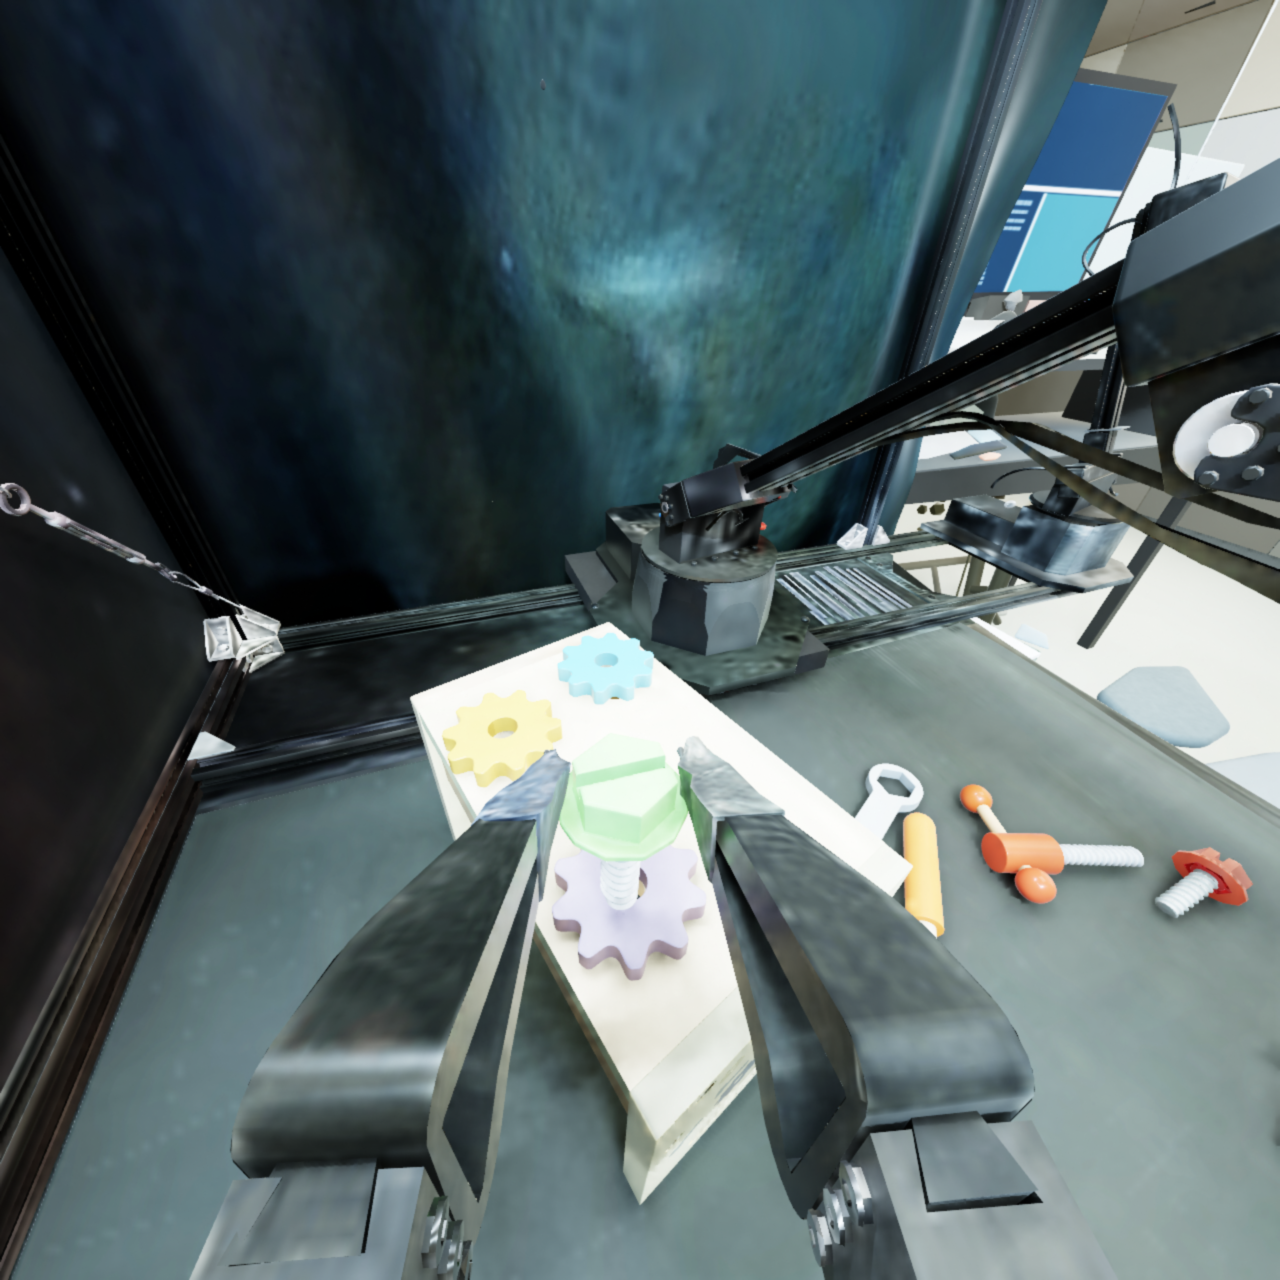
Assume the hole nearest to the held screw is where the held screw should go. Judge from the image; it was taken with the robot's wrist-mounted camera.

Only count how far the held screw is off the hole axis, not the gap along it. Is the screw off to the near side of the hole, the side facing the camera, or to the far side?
near
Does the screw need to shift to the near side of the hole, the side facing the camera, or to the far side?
far
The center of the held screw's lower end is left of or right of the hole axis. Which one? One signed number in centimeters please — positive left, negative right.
0.24
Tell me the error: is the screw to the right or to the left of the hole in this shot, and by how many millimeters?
To the left, 2.4 millimeters
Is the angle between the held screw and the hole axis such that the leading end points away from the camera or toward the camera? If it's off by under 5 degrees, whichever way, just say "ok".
ok
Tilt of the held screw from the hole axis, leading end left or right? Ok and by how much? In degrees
Left, 1.3 degrees
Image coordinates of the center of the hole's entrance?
[628, 881]
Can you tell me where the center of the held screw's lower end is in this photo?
[620, 893]
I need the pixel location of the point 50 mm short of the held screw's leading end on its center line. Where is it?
[625, 795]
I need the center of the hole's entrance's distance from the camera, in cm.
19.1 cm
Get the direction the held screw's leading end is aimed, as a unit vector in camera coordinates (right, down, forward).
[-0.05, 0.81, 0.58]
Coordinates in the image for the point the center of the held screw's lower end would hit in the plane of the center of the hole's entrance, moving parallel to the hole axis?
[620, 907]
